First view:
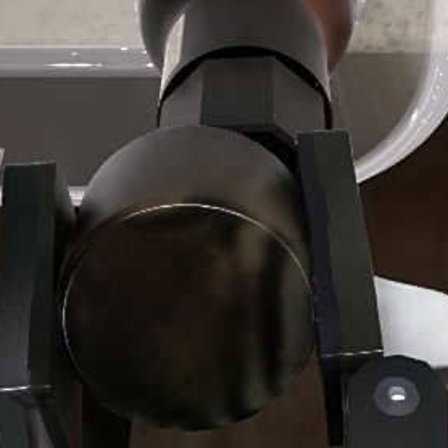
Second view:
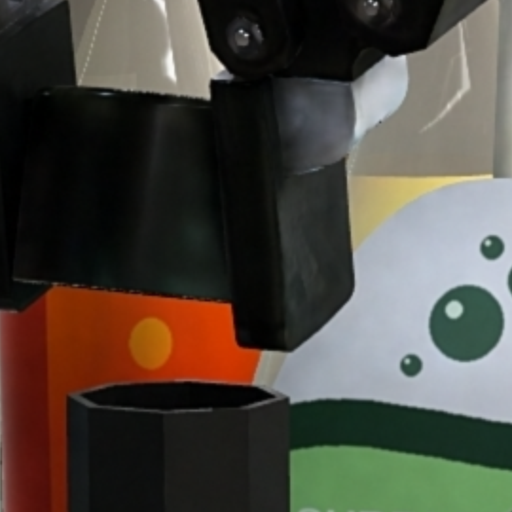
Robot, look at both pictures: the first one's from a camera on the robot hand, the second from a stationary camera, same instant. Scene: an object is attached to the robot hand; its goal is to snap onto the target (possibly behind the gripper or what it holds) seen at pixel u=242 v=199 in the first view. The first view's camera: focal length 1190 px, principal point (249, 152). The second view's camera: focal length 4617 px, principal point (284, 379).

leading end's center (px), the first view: (193, 235)
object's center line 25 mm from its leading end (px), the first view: (188, 321)
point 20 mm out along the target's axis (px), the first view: (240, 278)
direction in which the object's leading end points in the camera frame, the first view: [-0.02, -0.37, 0.93]
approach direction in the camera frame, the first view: [0.01, -0.52, 0.85]
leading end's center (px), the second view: (142, 295)
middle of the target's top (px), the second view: (178, 395)
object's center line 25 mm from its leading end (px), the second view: (163, 104)
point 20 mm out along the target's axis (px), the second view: (177, 242)
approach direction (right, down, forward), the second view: [0.00, 0.99, 0.15]
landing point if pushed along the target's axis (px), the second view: (142, 389)
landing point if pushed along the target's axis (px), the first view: (198, 187)

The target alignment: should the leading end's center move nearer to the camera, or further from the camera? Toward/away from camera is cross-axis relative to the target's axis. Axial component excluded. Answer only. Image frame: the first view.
further

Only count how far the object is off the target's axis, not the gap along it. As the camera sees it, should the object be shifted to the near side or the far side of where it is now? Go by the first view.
the far side

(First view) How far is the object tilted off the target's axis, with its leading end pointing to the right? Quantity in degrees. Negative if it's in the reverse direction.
-1.1

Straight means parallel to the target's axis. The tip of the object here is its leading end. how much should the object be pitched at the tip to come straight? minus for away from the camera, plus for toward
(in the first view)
+10.0°
